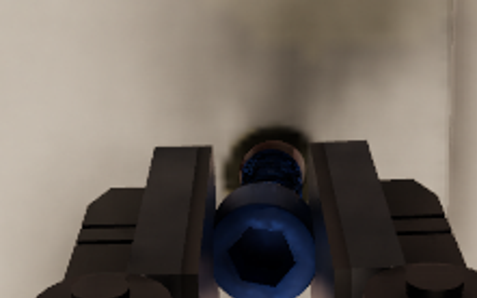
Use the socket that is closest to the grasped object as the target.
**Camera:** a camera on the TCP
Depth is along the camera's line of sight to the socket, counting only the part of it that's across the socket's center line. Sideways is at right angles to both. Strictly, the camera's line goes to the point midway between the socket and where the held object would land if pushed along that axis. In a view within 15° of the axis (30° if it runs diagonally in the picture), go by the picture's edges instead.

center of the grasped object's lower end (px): (272, 176)
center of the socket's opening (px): (273, 173)
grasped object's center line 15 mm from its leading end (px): (267, 215)
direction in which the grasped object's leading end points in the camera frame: [0.06, -0.27, 0.96]
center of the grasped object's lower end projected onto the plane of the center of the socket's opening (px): (270, 173)
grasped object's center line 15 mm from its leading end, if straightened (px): (290, 220)
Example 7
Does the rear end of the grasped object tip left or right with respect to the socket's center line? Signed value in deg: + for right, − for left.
-9
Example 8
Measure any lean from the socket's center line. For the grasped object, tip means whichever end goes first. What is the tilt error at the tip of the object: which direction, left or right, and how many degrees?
Right, 9°
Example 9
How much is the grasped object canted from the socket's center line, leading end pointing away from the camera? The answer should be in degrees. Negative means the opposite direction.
6
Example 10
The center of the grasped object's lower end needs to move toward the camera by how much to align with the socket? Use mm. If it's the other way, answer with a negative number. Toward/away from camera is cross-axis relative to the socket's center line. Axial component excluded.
-0.2
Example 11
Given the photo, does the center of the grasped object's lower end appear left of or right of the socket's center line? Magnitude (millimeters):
0.3 mm left
